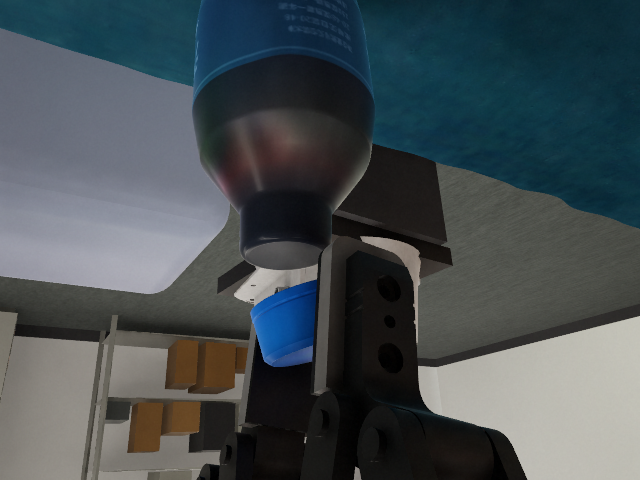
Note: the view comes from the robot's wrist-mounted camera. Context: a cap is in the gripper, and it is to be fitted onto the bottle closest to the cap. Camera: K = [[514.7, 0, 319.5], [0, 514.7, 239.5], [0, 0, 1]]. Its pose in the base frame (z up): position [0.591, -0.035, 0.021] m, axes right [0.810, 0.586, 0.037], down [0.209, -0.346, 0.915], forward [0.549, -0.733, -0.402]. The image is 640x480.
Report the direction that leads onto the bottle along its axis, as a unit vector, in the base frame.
[0.00, 0.00, -1.00]
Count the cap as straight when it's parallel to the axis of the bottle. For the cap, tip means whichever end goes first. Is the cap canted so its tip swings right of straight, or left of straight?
Left
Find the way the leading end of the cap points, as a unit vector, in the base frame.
[-0.22, -0.09, -0.97]
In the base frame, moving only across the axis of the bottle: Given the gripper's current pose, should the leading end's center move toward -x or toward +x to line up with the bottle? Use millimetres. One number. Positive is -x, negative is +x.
2
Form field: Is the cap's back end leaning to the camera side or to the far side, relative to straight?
The back end leans 3° to the far side.
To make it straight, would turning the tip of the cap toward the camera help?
No
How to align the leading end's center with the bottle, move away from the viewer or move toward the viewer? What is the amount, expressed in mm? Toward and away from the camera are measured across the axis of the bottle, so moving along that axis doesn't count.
away, 8 mm
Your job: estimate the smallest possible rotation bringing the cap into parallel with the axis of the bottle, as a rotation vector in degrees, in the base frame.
[5, -13, 0]
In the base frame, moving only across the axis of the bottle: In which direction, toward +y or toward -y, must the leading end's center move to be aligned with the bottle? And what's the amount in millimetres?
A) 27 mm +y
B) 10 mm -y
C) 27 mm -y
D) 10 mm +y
B
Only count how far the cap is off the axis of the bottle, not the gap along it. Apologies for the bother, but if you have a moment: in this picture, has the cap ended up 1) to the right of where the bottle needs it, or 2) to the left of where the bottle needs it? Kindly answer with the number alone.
1
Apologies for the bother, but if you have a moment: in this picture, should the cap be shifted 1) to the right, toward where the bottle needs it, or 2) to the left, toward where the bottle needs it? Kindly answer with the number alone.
2
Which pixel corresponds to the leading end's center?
[312, 297]
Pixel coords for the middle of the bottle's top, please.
[285, 256]
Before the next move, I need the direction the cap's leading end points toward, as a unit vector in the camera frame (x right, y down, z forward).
[-0.27, -0.90, 0.34]
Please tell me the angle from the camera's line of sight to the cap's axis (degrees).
76 deg
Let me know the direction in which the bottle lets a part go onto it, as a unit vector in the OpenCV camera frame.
[-0.04, -0.91, 0.40]
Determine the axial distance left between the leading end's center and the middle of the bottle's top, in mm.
15 mm
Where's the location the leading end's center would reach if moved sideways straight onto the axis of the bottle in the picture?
[286, 306]
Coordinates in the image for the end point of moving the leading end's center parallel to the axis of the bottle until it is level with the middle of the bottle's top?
[310, 245]
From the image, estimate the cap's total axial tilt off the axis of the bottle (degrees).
14 deg
